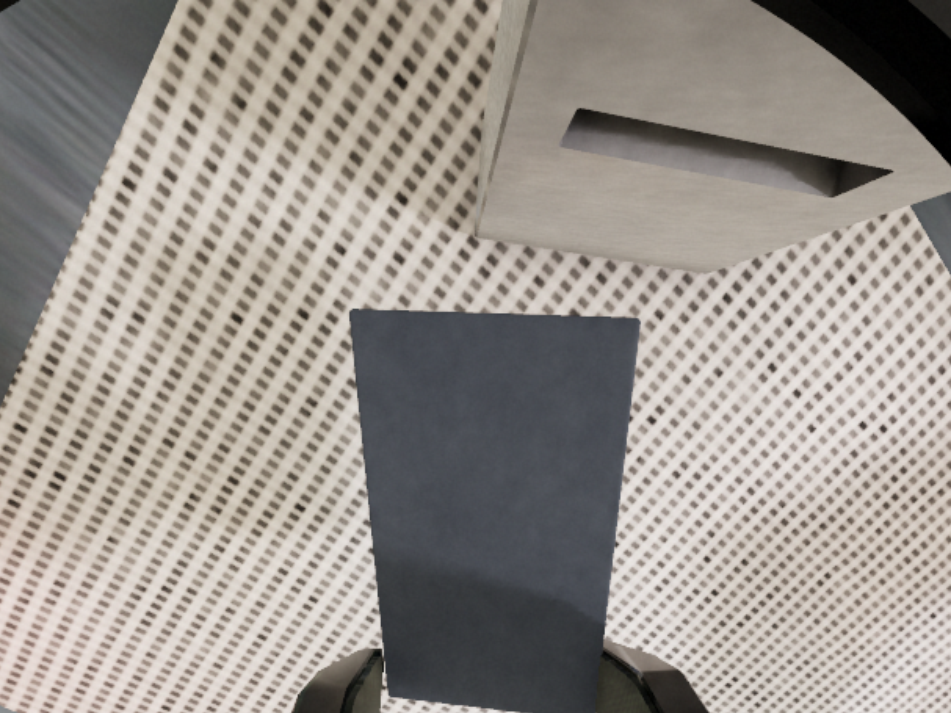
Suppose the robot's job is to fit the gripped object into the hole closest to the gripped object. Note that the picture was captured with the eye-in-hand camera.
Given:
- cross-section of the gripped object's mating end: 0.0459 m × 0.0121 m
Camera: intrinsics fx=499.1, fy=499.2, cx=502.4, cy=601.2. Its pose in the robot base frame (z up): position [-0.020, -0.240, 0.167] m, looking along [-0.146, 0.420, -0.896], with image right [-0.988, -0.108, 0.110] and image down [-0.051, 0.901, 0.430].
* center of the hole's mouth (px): [720, 158]
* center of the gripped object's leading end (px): [495, 316]
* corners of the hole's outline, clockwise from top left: [578, 107], [896, 171], [832, 198], [557, 146]
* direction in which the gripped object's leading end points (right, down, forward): [0.04, -0.91, -0.42]
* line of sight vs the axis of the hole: 72°
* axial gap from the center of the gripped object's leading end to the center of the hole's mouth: 23.9 mm
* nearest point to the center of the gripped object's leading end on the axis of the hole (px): [679, 339]
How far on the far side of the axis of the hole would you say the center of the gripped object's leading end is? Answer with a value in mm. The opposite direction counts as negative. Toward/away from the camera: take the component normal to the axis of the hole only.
-5.1
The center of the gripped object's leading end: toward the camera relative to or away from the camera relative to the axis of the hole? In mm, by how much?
5.1 mm toward
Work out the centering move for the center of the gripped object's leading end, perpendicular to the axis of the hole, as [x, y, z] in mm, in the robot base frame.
[-30.9, 0.0, 2.7]
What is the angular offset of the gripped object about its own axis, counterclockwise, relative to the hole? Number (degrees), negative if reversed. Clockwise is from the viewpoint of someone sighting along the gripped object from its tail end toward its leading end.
14
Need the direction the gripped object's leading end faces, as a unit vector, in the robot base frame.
[0.07, -1.00, -0.01]
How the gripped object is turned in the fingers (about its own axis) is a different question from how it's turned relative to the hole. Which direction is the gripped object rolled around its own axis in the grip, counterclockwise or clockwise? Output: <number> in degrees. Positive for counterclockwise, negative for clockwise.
13
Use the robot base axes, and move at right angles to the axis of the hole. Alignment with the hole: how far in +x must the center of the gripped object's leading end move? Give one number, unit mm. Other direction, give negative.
-30.9
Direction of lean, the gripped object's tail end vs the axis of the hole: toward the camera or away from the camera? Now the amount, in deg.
1° away
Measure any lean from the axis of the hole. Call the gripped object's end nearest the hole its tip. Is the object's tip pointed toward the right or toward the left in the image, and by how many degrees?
Toward the left, 4°
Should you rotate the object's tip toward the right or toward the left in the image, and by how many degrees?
Toward the right, 4°
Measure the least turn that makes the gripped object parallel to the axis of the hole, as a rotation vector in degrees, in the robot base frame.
[0, 0, -4]
